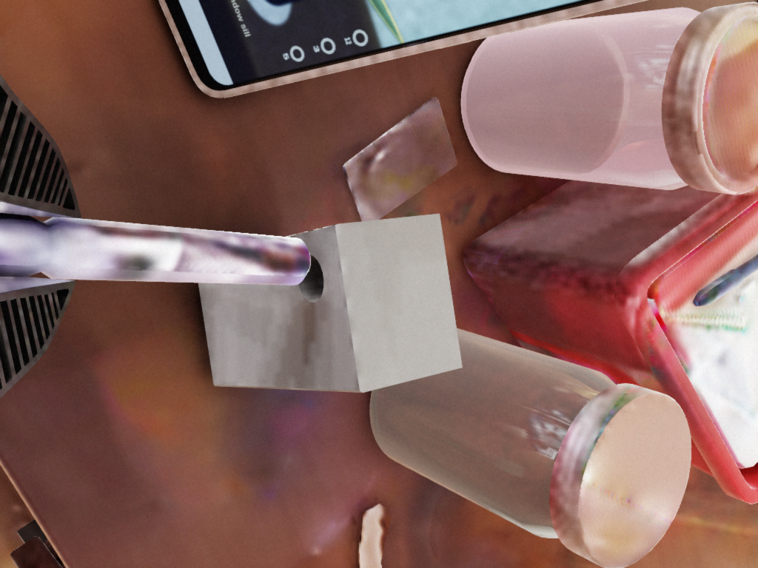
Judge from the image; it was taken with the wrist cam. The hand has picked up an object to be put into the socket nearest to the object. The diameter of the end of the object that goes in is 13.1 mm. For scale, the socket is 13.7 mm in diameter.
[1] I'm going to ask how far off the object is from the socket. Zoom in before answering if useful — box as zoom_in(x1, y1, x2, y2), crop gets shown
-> zoom_in(100, 140, 380, 420)
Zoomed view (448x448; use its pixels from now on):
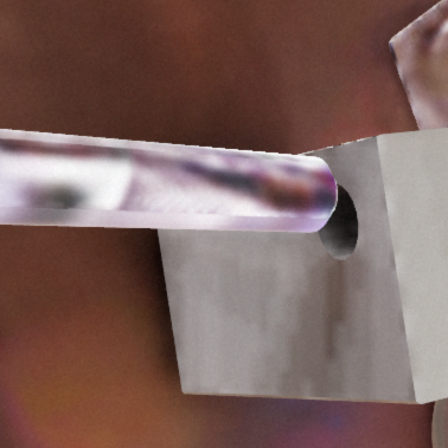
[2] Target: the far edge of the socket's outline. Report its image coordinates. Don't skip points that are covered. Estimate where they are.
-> (316, 224)
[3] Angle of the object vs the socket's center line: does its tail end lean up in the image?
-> Yes
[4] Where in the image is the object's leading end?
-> (324, 195)
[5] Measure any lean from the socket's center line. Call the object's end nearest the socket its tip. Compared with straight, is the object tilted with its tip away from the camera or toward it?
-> It's tilted with its tip away from the camera.
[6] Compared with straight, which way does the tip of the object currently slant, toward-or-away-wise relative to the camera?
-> Away from the camera
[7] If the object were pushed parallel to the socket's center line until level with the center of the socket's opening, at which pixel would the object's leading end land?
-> (350, 191)
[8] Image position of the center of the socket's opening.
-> (336, 221)
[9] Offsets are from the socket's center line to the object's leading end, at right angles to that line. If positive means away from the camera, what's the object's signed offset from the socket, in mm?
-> -5.8 mm
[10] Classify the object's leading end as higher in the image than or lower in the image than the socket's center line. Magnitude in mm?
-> 4.9 mm higher
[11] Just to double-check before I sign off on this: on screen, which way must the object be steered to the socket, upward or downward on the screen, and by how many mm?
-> Downward, 4.9 mm
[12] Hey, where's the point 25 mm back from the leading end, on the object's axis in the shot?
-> (196, 188)
